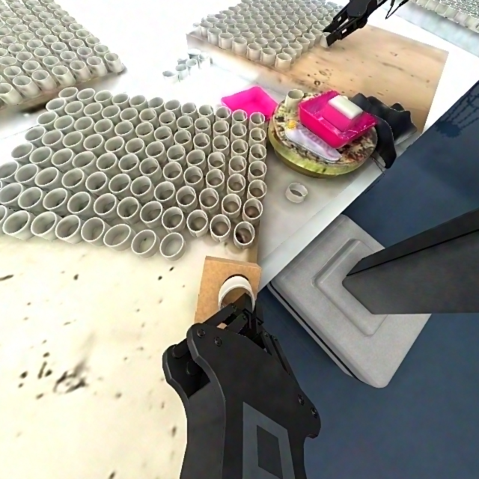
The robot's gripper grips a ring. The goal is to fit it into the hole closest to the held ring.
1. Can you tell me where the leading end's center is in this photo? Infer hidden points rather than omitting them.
[235, 294]
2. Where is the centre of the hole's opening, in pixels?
[235, 292]
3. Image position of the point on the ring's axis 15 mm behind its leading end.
[236, 304]
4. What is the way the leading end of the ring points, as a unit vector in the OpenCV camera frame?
[-0.10, -0.20, 0.97]
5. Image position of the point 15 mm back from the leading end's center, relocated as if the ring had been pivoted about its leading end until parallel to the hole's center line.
[237, 301]
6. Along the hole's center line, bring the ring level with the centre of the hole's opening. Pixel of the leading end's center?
[233, 290]
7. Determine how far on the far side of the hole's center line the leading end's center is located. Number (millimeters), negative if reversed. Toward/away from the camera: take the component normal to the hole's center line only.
-3
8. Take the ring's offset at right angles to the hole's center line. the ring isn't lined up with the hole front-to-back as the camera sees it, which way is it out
forward, toward the camera
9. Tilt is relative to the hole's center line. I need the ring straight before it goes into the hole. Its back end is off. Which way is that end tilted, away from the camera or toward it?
Away from the camera.
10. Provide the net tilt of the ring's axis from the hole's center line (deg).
8.6°
